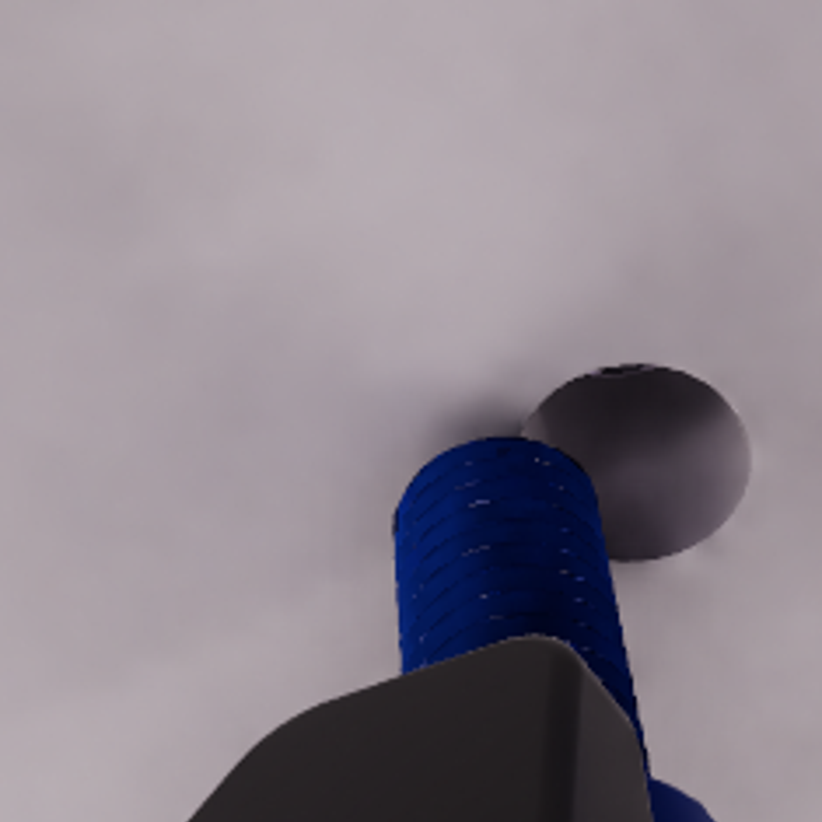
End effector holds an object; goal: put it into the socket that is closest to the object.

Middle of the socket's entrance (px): [633, 468]
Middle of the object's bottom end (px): [495, 514]
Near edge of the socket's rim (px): [629, 370]
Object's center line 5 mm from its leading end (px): [505, 596]
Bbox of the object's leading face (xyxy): [392, 426, 597, 598]
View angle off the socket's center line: 36.0°
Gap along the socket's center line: 1.3 mm
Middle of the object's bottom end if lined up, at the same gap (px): [635, 487]
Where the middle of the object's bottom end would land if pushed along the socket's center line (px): [495, 494]
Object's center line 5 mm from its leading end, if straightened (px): [496, 597]
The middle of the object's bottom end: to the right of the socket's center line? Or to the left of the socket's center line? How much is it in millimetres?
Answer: 5.5 mm left
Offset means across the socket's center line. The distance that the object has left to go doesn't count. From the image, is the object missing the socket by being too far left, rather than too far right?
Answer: Yes
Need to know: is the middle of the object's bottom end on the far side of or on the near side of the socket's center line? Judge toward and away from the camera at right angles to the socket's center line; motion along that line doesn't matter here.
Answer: Far side
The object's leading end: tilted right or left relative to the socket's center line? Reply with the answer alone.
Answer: Left
